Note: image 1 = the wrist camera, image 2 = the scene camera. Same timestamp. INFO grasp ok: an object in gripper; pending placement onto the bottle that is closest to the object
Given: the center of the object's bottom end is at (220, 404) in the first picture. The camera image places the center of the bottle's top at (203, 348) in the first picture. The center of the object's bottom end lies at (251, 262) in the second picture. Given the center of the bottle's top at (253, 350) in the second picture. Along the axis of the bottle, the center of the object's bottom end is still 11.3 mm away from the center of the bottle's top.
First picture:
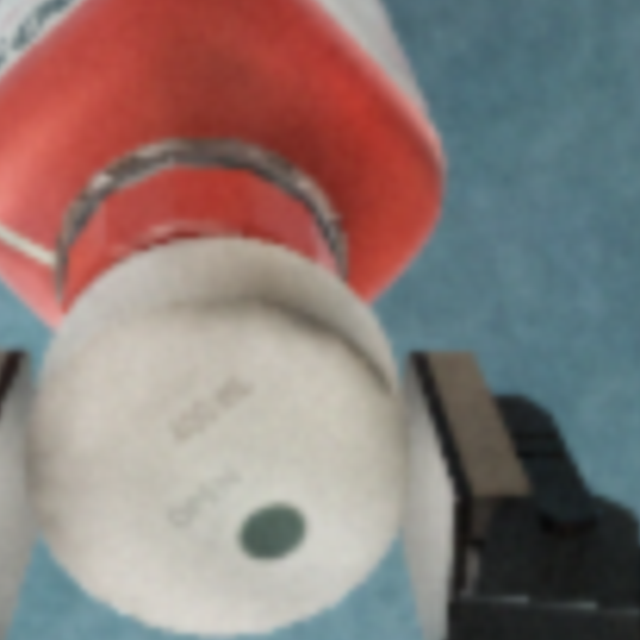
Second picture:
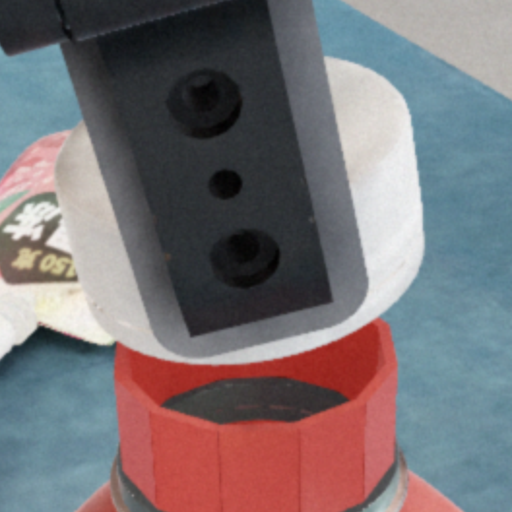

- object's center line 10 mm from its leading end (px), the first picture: (218, 446)
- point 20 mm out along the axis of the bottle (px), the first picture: (207, 447)
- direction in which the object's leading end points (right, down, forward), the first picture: [-0.01, -0.26, 0.97]
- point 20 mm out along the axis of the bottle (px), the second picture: (249, 203)
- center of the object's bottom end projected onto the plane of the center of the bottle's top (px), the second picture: (253, 343)
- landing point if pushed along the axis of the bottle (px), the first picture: (216, 350)

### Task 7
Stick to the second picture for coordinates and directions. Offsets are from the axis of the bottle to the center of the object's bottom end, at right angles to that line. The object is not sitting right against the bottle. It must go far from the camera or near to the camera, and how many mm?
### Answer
Near to the camera, by 1.6 mm.

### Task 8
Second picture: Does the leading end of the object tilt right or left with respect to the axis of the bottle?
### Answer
right

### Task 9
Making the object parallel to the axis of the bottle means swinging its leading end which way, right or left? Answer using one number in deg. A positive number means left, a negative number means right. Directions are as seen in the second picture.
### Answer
7.2

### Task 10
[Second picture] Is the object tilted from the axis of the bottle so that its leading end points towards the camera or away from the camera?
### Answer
away

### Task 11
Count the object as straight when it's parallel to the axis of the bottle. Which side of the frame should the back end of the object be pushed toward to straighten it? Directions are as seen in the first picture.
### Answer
Right

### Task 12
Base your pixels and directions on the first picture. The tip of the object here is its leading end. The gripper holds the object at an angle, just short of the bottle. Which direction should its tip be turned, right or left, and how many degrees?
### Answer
Left, 2.8 degrees
